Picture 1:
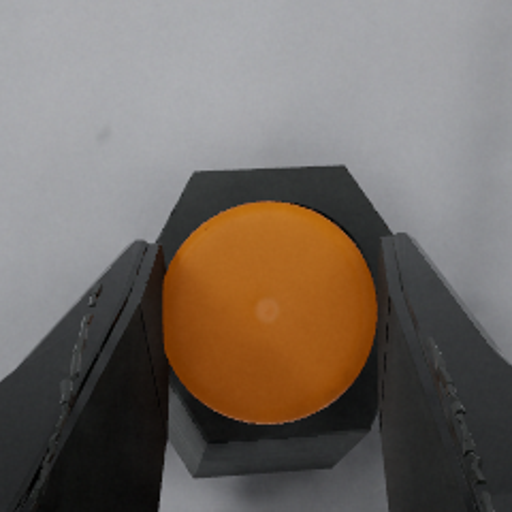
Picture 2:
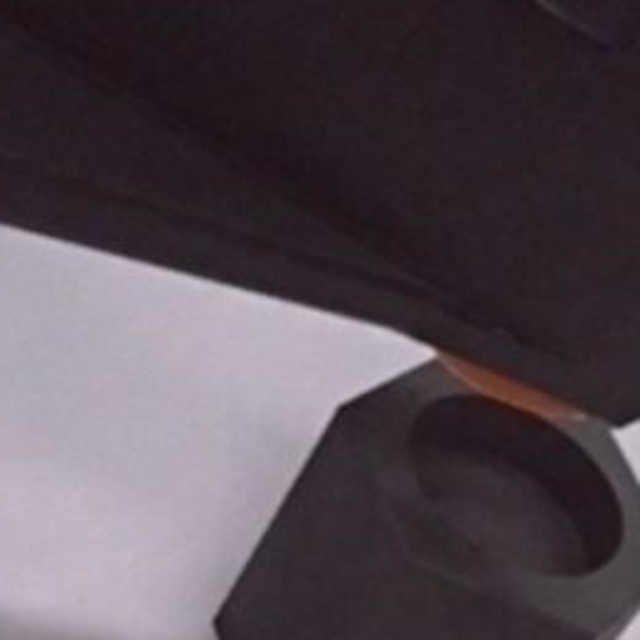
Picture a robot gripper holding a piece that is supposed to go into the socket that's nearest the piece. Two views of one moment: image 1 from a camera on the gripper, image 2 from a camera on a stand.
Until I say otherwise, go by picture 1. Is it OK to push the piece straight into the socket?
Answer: Not yet. Tilt the piece's upper end 8 degrees right and 10 degrees up in the image, pivoting on its leading end. Move the piece 2.1 mm right and 5.2 mm up in the image. Then push it straight in.
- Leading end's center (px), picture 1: [272, 314]
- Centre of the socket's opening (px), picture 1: [279, 297]
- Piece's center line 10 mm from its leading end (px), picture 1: [267, 310]
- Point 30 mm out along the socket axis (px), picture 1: [311, 223]
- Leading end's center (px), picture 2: [540, 342]
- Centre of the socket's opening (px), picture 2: [518, 481]
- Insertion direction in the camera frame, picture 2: [-0.50, 0.67, 0.55]
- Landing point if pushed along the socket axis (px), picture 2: [462, 458]
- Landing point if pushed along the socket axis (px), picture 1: [259, 343]
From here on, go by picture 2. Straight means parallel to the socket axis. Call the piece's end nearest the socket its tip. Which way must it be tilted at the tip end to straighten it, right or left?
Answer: left
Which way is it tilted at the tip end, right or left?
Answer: right
